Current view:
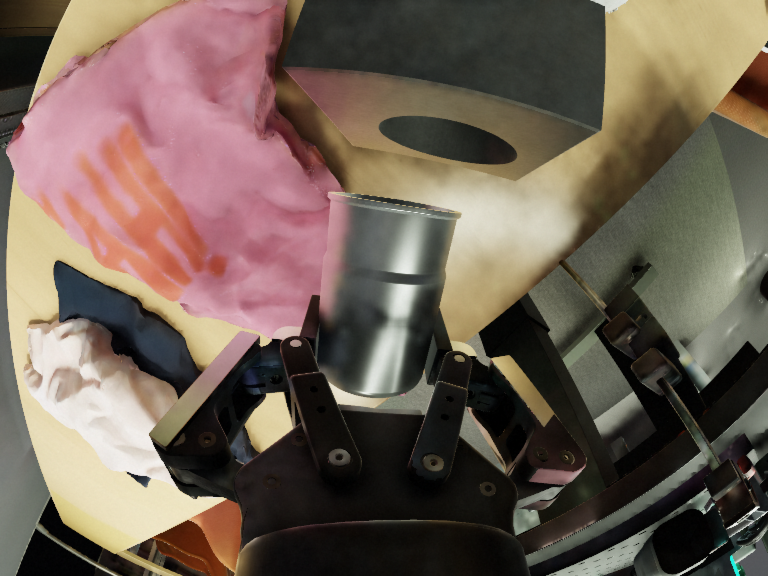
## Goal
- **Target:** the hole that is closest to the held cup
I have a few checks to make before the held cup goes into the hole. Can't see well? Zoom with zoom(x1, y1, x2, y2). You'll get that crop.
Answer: zoom(200, 70, 620, 490)
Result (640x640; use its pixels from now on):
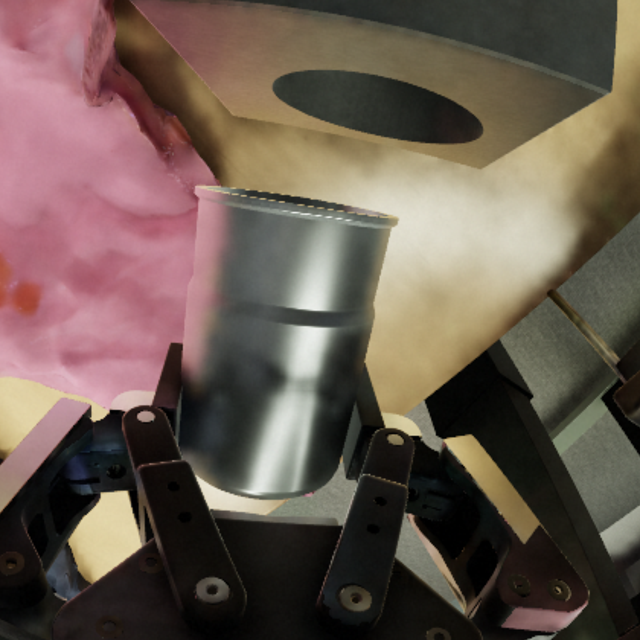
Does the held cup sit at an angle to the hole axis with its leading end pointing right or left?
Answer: left
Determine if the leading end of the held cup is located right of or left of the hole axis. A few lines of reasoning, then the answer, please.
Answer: Leading end at x=297, y=199, hole at x=377, y=111
Gap along the axis ≈ 30.7 mm
Pushed straight in, it lands at x=320, y=97
Its miss has a component of 58.9 px left
Scale that way ≈ 3.51 px/mm
Offset = 58.9 / 3.51 = 16.8 mm
=> left
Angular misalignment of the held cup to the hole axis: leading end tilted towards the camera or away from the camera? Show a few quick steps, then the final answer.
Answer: If it were straight, the held cup would be seen about 85° from end-on
It's seen about 92° from end-on
Its tail end leans 92 - 85 = 7° away from the camera, so its leading end points towards the camera
=> towards
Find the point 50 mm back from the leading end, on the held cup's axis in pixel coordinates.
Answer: x=271, y=365
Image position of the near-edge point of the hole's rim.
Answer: x=391, y=78
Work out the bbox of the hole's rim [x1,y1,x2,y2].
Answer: [272, 69, 483, 144]
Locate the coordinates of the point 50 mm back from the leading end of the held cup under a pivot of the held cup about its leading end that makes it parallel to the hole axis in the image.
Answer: x=260, y=369
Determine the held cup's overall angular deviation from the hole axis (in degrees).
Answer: 8°
